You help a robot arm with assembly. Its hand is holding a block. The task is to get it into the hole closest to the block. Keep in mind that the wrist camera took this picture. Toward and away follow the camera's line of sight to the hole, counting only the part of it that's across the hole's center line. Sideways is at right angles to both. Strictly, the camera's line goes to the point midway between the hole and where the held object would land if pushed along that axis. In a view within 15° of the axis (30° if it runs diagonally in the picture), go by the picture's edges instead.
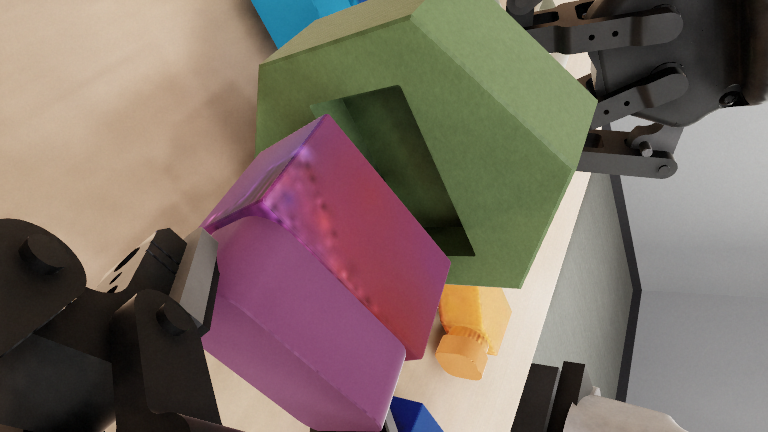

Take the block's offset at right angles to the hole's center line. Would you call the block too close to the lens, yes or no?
No

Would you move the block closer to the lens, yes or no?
Yes

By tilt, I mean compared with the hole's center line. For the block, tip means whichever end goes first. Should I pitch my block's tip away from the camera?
No.

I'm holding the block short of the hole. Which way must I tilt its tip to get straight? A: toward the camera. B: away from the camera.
A

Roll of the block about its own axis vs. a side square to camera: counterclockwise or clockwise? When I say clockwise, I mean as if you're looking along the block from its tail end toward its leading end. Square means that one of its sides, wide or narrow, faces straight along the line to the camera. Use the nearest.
clockwise

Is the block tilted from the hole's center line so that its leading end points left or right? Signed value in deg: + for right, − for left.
-6

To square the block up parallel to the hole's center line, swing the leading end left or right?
right

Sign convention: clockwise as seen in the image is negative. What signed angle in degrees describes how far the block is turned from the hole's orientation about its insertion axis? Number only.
12

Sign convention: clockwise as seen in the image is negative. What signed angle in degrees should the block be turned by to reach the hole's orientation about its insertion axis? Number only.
-12

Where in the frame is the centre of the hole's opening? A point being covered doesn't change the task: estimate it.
x=396, y=184

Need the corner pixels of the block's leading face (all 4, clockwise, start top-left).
x=259, y=151, x=328, y=110, x=453, y=260, x=380, y=279

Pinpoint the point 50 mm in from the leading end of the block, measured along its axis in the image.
x=287, y=344

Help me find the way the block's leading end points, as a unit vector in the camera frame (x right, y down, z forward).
[0.31, -0.68, 0.67]

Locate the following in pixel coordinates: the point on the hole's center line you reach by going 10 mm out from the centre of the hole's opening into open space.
x=382, y=204

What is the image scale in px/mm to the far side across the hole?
2.1

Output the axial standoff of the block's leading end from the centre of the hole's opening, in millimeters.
12.8 mm

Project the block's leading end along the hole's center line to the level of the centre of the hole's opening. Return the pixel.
x=376, y=182
